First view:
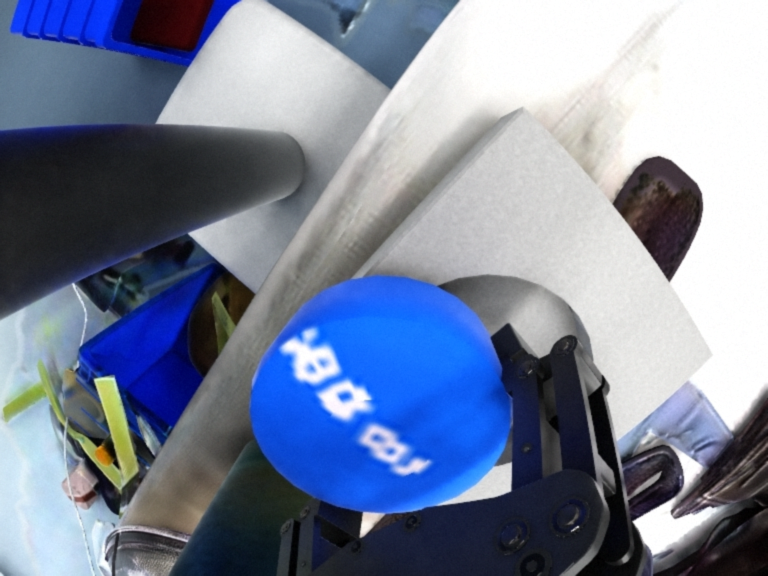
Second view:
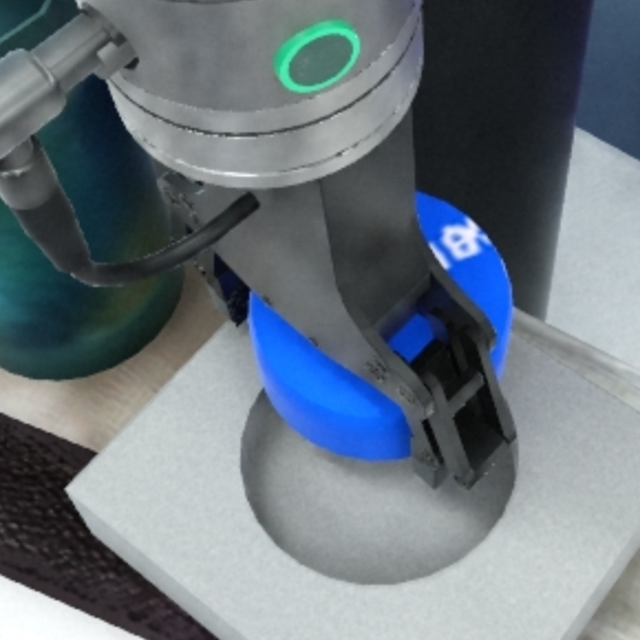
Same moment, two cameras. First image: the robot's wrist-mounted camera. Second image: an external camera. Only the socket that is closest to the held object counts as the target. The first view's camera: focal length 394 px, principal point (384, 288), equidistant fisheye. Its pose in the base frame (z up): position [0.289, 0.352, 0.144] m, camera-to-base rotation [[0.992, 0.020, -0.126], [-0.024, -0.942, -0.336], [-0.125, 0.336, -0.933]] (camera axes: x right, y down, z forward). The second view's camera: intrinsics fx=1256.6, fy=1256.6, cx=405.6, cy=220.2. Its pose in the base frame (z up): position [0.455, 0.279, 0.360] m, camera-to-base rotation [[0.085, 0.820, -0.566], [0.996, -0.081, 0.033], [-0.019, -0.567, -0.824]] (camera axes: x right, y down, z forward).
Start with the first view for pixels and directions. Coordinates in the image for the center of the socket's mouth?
(482, 386)
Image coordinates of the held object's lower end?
(385, 382)
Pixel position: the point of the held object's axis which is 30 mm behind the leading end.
(378, 445)
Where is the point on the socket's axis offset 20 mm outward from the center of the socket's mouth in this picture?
(488, 424)
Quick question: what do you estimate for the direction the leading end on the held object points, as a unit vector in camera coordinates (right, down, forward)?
[0.06, -0.35, 0.93]
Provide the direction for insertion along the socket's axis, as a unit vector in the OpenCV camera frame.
[0.12, -0.34, 0.93]
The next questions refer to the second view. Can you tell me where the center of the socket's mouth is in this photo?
(379, 448)
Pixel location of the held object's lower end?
(380, 340)
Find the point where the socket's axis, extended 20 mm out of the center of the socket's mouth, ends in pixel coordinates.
(376, 417)
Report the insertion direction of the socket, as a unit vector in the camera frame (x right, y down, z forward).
[0.02, 0.57, 0.82]
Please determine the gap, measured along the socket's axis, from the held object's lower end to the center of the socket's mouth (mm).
3.6 mm
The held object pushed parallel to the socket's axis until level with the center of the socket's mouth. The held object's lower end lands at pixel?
(381, 346)
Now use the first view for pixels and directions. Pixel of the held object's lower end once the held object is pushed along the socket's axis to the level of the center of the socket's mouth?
(386, 376)
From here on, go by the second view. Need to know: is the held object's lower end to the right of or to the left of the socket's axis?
Right
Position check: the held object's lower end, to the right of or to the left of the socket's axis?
Right
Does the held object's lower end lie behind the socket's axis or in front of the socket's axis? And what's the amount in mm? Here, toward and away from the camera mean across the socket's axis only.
Behind, 32.2 mm
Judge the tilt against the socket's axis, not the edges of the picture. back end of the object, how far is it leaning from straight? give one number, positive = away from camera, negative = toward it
-3.7°
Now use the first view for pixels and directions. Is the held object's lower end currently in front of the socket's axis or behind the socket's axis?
In front
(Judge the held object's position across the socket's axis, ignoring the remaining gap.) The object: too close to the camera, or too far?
Too close
